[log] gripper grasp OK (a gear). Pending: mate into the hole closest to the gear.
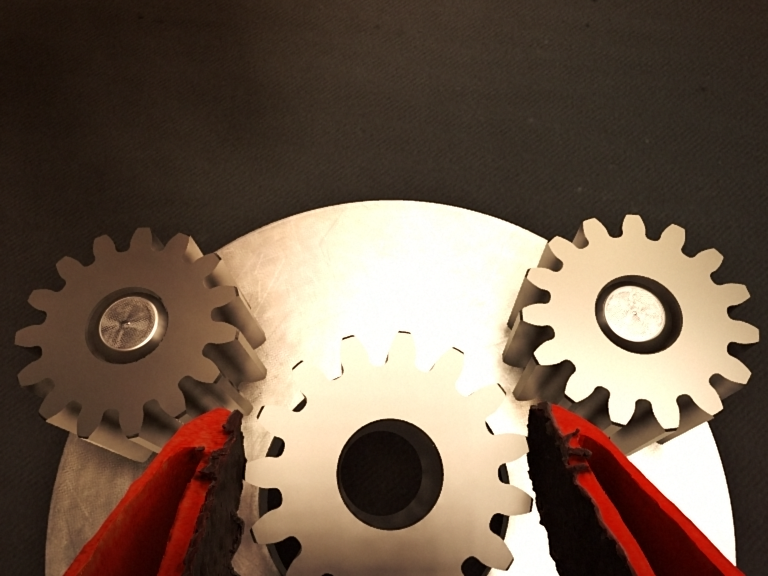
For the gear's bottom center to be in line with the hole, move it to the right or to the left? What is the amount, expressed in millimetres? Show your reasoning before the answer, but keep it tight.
Bottom at [381, 472], hole at [383, 488]
Gap along the axis ≈ 14.2 mm
Pushed straight in, it lands at [384, 482]
Its miss has a component of 0.9 px to the right
Scale that way ≈ 4.91 px/mm
Offset = 0.9 / 4.91 = 0.2 mm
Answer: Left, 0.2 mm

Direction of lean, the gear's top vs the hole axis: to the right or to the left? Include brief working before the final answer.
Bottom at [381, 472]
20 mm back along its center line: [388, 472]
If it were straight, that would be at [375, 453]
The difference has a component of 12.1 px to the right
At about 6.49 px/mm, that's 12.1 / 6.49 = 1.9 mm
Its top leans asin(1.9 / 20) = 5° that way, so its bottom points to the left
Answer: Right

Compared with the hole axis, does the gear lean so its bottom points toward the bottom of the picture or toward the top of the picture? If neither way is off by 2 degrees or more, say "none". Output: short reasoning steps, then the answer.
Bottom at [381, 472]
20 mm back along its center line: [388, 472]
If it were straight, that would be at [375, 453]
The difference has a component of 19.1 px toward the bottom of the picture
At about 6.66 px/mm, that's 19.1 / 6.66 = 2.9 mm
Its top leans asin(2.9 / 20) = 8° that way, so its bottom points toward the top of the picture
Answer: Up

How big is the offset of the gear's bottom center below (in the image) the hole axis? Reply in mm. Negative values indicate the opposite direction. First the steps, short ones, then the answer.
Bottom at [381, 472], hole at [383, 488]
Gap along the axis ≈ 14.2 mm
Pushed straight in, it lands at [384, 482]
Its miss has a component of 5.7 px toward the top of the picture
Scale that way ≈ 5.11 px/mm
Offset = 5.7 / 5.11 = 1.1 mm
Answer: -1.1

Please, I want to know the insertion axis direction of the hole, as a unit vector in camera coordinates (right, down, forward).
[0.04, 0.41, 0.91]

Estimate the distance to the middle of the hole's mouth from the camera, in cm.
13.5 cm
